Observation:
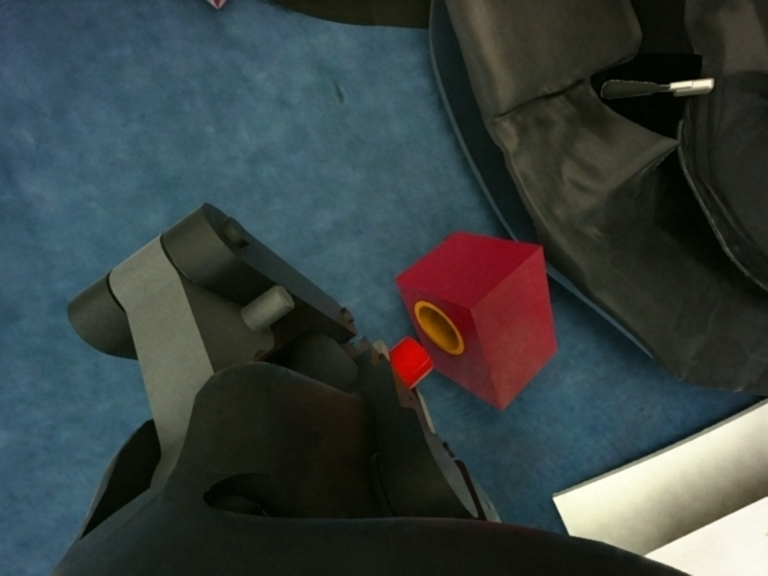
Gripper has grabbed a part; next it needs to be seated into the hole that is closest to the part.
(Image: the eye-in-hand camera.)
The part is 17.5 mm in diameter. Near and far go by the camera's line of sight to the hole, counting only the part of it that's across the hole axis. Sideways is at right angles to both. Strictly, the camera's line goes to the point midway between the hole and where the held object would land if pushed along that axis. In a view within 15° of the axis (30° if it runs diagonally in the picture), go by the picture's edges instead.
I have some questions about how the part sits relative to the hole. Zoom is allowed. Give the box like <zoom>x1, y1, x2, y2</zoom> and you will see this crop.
<zoom>380, 290, 480, 390</zoom>
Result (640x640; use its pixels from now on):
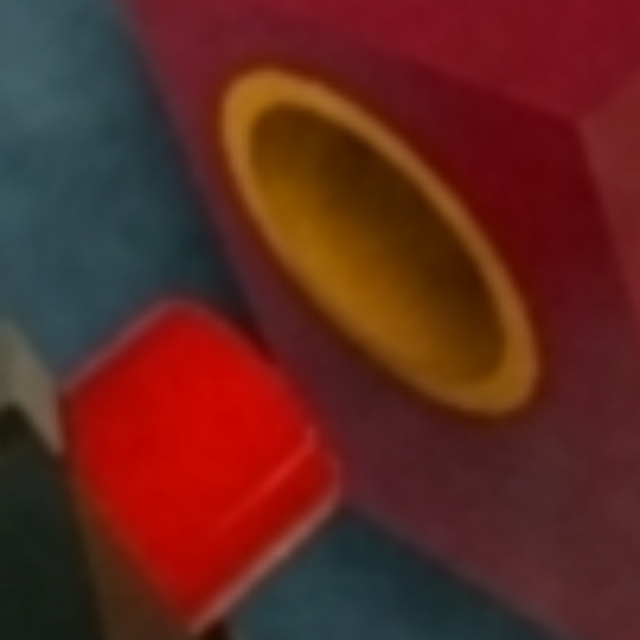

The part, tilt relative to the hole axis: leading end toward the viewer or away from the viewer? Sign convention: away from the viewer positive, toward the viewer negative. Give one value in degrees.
-1.2

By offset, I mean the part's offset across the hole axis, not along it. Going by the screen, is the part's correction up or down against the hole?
The correction is up on the screen.

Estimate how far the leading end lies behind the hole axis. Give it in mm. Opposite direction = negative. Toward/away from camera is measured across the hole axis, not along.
10

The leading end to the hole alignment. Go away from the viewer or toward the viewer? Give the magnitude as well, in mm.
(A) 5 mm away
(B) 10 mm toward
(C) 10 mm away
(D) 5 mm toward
B

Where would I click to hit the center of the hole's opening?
(371,244)

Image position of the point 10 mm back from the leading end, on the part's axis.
(141,496)

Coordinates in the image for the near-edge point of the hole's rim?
(427,193)

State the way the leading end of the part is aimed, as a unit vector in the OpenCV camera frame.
[0.75, -0.57, 0.34]

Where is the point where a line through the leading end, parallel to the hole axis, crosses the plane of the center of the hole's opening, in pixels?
(349,312)

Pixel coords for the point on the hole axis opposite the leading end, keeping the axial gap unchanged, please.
(265,337)

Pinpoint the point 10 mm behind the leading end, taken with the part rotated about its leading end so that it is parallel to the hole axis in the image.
(142,496)

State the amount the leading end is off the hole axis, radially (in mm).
11 mm
